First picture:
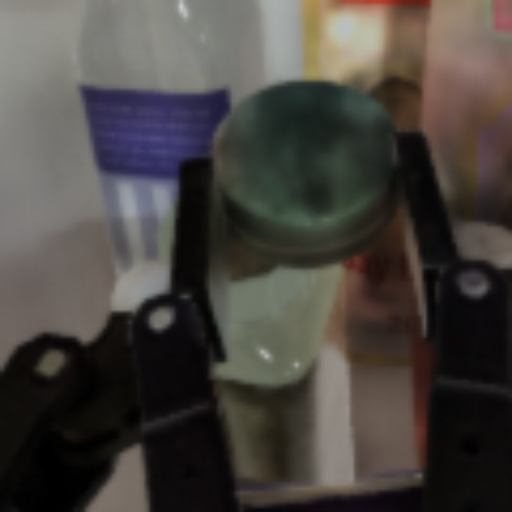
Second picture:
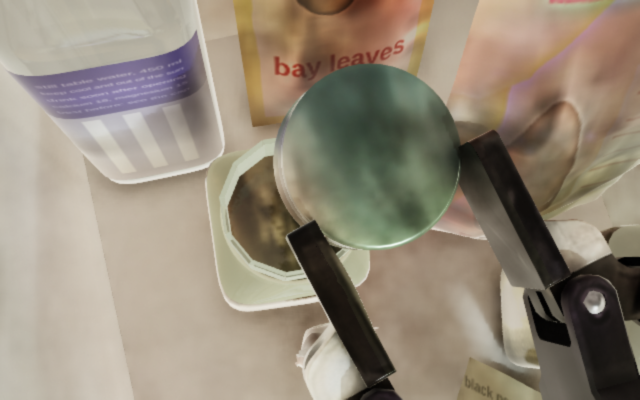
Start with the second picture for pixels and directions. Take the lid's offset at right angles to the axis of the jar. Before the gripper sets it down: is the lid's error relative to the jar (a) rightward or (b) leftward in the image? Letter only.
a
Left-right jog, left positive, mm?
16.5 mm
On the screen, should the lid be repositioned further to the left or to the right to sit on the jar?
It should be repositioned further to the left.
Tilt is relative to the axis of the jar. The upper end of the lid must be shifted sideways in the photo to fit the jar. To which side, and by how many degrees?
Left, 6°
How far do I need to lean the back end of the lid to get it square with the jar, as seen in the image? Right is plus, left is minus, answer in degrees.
-6°
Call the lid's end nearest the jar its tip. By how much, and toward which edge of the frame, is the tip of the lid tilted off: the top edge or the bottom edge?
11° toward the top edge
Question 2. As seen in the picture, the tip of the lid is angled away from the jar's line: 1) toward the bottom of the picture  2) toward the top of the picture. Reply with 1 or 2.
2
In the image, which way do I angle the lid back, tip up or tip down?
Tip down
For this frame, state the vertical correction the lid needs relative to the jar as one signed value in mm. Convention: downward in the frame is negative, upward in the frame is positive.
-9.3 mm
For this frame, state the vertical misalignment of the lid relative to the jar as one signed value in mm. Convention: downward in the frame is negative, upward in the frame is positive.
+9.3 mm
